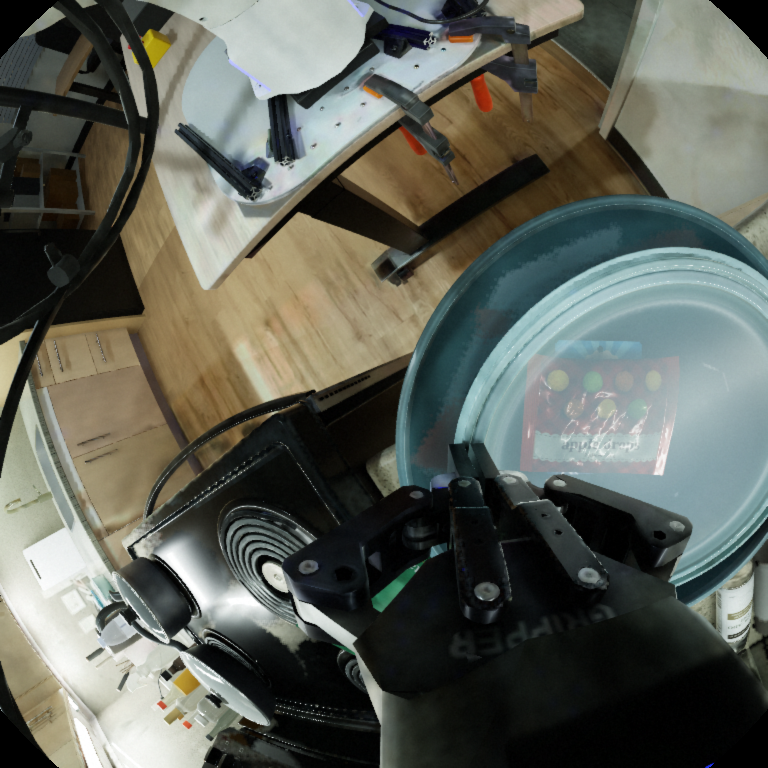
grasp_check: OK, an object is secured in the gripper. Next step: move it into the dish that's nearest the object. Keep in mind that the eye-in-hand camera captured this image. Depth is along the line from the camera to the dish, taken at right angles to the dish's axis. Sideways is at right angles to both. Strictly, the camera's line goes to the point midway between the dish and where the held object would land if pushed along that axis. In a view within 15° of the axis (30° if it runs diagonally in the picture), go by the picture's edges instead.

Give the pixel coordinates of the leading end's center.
(647, 474)
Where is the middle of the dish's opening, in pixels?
(639, 463)
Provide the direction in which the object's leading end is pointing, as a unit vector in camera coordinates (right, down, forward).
[0.36, -0.38, 0.85]
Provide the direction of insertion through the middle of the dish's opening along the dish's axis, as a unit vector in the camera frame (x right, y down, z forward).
[0.37, -0.20, 0.91]
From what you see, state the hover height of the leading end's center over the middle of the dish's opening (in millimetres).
15.0 mm
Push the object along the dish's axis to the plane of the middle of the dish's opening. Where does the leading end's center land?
(640, 463)
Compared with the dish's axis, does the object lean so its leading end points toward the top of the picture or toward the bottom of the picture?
up
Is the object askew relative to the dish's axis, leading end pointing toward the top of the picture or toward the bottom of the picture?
up
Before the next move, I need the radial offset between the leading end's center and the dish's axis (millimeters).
0.2 mm
